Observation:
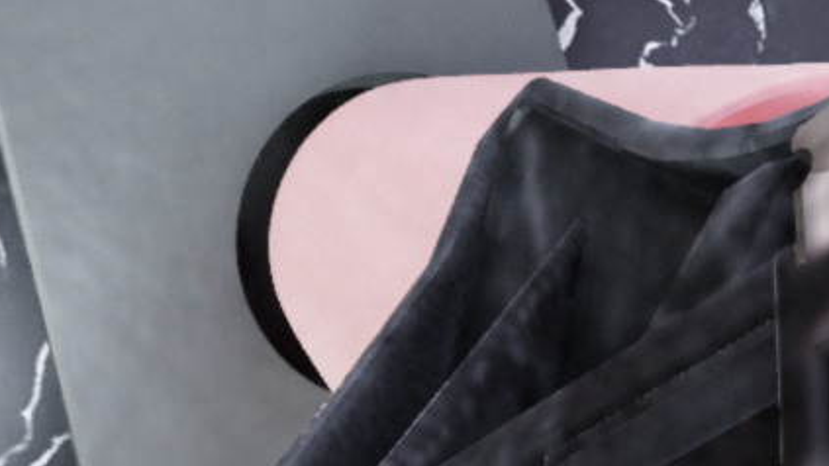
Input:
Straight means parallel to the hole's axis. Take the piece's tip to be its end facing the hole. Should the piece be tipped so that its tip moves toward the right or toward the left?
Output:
Its tip should move toward the right.
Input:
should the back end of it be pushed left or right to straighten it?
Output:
left
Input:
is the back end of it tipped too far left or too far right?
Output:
right
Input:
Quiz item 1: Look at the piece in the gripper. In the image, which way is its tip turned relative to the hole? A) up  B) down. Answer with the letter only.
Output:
A
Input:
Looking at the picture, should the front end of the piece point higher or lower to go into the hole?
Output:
lower
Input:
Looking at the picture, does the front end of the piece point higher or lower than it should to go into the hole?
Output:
higher
